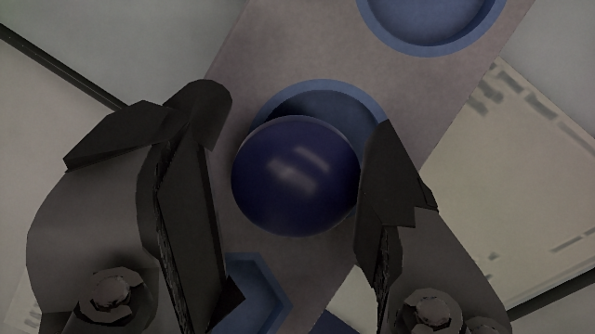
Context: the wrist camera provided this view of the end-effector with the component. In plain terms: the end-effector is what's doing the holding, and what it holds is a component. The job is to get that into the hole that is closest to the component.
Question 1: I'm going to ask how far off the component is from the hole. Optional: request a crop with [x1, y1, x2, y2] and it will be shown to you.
[130, 0, 420, 290]
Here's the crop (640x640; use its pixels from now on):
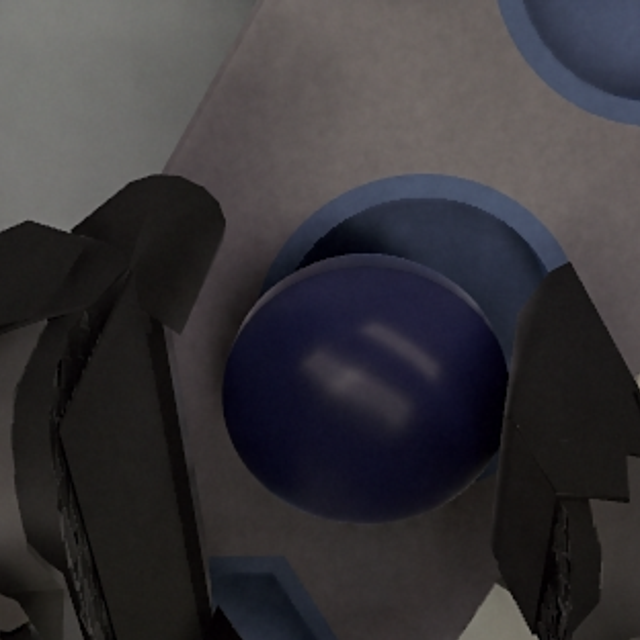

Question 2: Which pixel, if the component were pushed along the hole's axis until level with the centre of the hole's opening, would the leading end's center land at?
(362, 359)

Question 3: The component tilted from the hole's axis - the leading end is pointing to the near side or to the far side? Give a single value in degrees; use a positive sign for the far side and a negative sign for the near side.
-6

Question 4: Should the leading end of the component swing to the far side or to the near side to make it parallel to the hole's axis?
Far side

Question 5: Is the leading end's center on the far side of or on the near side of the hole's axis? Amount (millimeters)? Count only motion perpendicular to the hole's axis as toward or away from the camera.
0.4 mm to the far side

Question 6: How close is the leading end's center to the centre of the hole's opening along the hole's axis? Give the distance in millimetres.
6.1 mm

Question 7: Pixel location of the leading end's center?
(366, 376)

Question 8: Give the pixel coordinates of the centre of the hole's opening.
(420, 339)

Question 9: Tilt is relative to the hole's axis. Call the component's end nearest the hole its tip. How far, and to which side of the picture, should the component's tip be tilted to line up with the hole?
5° to the left

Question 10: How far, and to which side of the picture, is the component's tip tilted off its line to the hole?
5° to the right

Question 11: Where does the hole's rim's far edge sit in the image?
(456, 467)

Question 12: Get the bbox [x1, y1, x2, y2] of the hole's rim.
[276, 197, 561, 472]

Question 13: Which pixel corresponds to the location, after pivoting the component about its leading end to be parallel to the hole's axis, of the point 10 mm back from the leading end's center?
(372, 405)

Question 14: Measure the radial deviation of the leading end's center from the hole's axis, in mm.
6.9
